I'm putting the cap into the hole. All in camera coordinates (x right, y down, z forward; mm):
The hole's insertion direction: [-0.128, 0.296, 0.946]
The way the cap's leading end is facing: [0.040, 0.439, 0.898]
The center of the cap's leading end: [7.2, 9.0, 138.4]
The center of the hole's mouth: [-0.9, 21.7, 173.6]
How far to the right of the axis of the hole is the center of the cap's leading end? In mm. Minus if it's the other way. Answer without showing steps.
3.2
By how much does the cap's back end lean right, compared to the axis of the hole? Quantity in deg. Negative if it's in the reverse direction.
-10
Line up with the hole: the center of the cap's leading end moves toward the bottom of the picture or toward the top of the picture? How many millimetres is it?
Down, 1.5 mm
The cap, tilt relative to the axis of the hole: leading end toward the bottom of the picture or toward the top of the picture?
Down
